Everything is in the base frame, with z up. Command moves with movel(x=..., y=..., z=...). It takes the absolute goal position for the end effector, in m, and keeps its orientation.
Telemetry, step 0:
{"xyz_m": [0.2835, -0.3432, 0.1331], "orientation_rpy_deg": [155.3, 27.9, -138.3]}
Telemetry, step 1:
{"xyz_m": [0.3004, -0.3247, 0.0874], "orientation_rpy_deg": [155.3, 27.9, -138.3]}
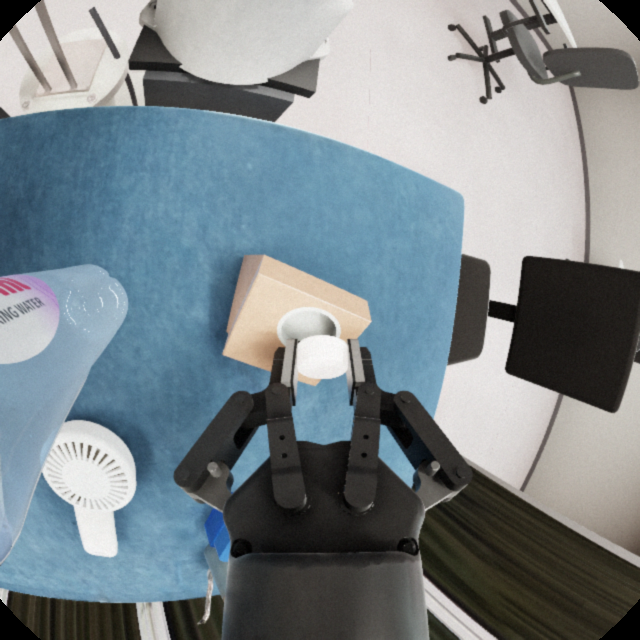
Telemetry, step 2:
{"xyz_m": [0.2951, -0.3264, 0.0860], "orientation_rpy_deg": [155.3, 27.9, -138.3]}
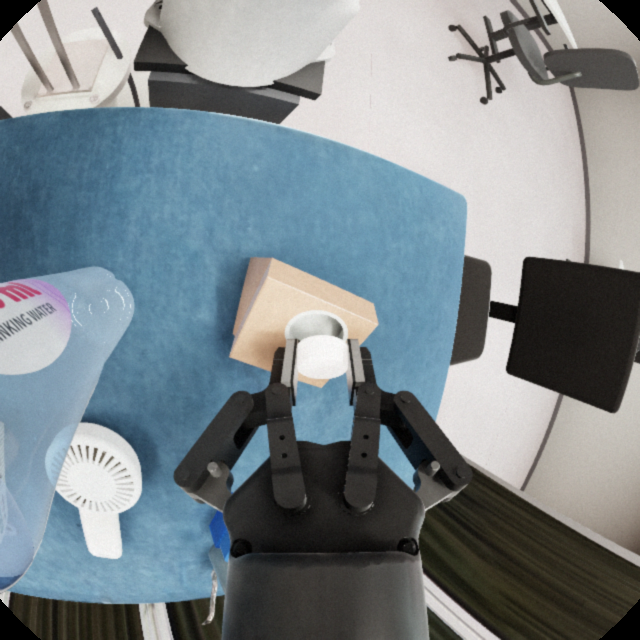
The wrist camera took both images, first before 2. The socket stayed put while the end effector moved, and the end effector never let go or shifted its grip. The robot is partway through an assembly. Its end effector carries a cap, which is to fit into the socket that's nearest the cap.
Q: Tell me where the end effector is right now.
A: [0.2951, -0.3264, 0.0860]

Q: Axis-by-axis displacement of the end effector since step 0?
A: [0.0116, 0.0168, -0.0471]
